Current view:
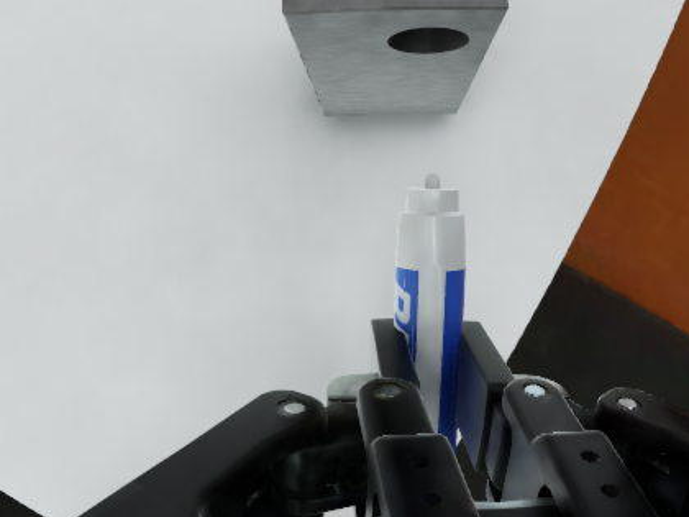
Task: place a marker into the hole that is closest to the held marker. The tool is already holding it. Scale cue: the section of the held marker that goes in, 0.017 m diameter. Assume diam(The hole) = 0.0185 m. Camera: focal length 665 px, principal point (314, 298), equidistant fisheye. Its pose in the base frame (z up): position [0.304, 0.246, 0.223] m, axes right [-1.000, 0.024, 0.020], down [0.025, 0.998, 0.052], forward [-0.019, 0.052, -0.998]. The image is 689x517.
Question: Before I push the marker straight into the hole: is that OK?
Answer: Not yet. Tilt the marker's tail end 2.9° to the right and 8.2° nearer to the camera, pivoting on its leading end. Move the marker 11.6 mm nearer to the camera. Then slide it straight in.
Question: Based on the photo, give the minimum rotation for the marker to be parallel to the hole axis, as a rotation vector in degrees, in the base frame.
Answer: [9, 0, 1]
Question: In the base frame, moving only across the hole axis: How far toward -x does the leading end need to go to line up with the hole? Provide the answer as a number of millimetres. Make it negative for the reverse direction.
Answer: -1.9
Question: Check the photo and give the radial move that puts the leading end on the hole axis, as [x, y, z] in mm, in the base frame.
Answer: [1.9, 0.0, 11.5]
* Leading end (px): (432, 173)
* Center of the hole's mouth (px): (428, 41)
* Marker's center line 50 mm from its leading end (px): (426, 376)
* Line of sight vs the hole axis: 71.1°
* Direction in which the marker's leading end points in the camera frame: [0.00, -0.98, -0.20]
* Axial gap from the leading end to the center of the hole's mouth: 28.9 mm
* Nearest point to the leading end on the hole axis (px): (434, 166)
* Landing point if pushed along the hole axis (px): (427, 56)
